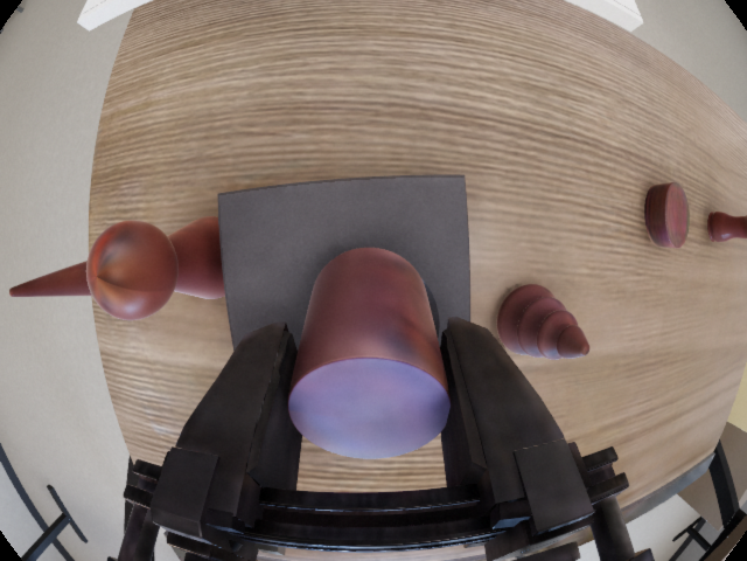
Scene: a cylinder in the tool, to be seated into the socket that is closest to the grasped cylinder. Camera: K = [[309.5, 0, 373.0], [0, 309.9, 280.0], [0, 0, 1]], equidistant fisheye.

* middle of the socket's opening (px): [384, 328]
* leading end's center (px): [369, 306]
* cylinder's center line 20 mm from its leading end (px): [368, 353]
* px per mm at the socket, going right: 2.8
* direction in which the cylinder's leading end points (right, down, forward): [0.00, -0.54, 0.84]
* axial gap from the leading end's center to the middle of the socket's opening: 11.8 mm
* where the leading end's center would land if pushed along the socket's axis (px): [368, 299]
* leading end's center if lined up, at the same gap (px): [386, 338]
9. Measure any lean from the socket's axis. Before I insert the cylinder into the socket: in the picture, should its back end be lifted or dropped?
Lifted
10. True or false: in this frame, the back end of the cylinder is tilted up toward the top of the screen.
False
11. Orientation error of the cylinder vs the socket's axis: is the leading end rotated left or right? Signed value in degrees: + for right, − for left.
1
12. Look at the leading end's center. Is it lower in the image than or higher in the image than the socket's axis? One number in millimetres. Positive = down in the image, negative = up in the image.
-10.4
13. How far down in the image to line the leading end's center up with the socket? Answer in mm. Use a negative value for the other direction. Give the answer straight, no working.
10.4
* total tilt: 26°
